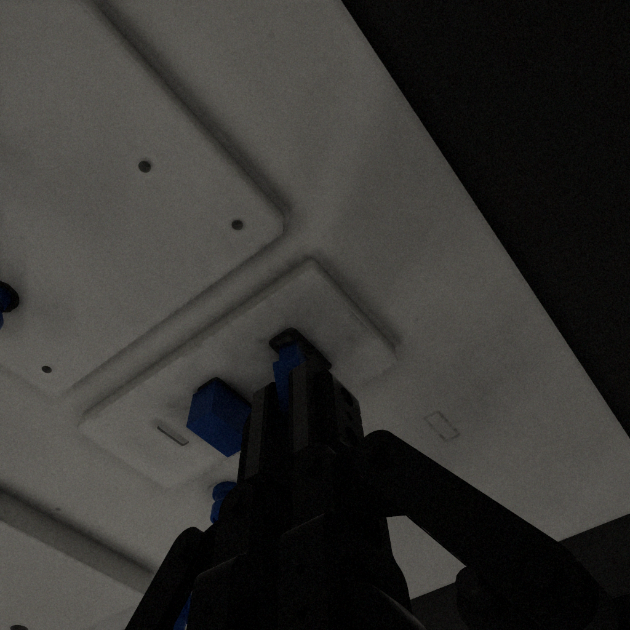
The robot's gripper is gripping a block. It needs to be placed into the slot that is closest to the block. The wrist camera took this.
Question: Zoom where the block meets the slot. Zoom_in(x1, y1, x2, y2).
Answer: zoom_in(260, 300, 360, 400)
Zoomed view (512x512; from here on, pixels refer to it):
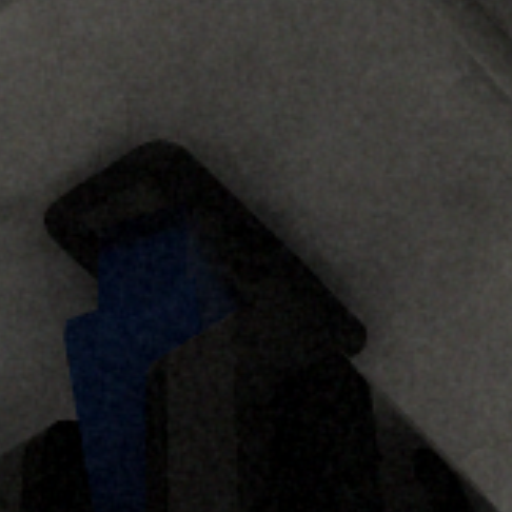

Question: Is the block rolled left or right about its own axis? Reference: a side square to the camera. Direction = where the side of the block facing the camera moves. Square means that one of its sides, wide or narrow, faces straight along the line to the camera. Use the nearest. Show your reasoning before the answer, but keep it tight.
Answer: Across its leading end, its midline runs from (155, 321) to (240, 291)
Square to the camera, that would run from (150, 306) to (244, 305)
So it's rolled about 24° left
=> left

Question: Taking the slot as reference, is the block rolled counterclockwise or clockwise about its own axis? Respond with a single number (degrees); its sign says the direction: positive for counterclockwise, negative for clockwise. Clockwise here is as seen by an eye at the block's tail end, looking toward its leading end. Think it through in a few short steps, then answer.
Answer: Across its leading end, its midline runs from (155, 321) to (240, 291)
Matched to the slot, that would run from (161, 328) to (234, 283)
So it's rolled about 14° clockwise
=> -14

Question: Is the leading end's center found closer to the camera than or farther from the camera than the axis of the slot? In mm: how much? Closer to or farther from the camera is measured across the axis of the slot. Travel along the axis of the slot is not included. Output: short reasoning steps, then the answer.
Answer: Leading end at (197, 306), slot at (209, 280)
Gap along the axis ≈ 0.4 mm
Pushed straight in, it lands at (197, 302)
Its miss has a component of 22.1 px farther from the camera
Scale that way ≈ 11.16 px/mm
Offset = 22.1 / 11.16 = 2.0 mm
=> farther, 2.0 mm
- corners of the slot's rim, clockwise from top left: (75, 221), (162, 166), (338, 337), (253, 388)
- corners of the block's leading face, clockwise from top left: (99, 229), (186, 198), (292, 379), (208, 408)
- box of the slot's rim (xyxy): [75, 166, 338, 388]
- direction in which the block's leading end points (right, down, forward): [-0.03, -0.59, 0.80]
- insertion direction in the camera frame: [-0.03, -0.59, 0.81]
